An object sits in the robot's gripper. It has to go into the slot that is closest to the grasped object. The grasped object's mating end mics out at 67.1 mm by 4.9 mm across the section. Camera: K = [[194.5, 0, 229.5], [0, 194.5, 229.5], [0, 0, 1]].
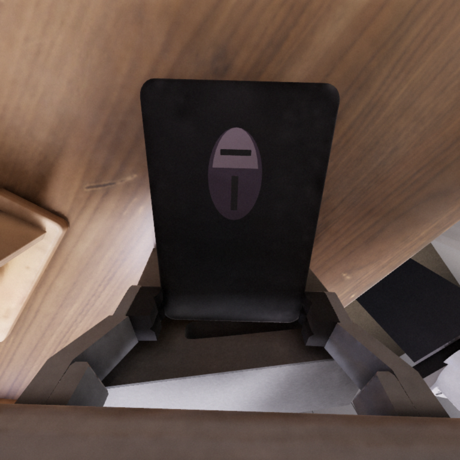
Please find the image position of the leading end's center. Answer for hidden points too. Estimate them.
[231, 319]

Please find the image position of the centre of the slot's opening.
[255, 324]

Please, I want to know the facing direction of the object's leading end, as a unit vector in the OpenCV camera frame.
[-0.02, 0.94, 0.34]

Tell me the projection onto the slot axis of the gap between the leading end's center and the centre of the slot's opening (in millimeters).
6 mm

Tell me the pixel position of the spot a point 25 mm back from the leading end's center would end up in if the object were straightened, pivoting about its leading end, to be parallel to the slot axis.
[233, 280]

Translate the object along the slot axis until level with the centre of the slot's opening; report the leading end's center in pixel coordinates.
[231, 327]

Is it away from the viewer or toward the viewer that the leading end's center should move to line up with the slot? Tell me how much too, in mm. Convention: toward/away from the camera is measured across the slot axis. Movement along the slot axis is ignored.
Away, 4 mm

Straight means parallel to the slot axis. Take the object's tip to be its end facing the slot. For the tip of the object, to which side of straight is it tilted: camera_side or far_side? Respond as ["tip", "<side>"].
["tip", "camera_side"]

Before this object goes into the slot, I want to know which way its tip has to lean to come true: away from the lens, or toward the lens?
Away from the lens

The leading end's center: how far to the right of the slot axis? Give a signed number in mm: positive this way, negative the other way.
-12

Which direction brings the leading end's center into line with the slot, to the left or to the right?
Right

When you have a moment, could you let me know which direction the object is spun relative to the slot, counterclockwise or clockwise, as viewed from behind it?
Clockwise

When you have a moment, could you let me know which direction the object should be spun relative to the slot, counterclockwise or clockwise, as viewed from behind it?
Counterclockwise
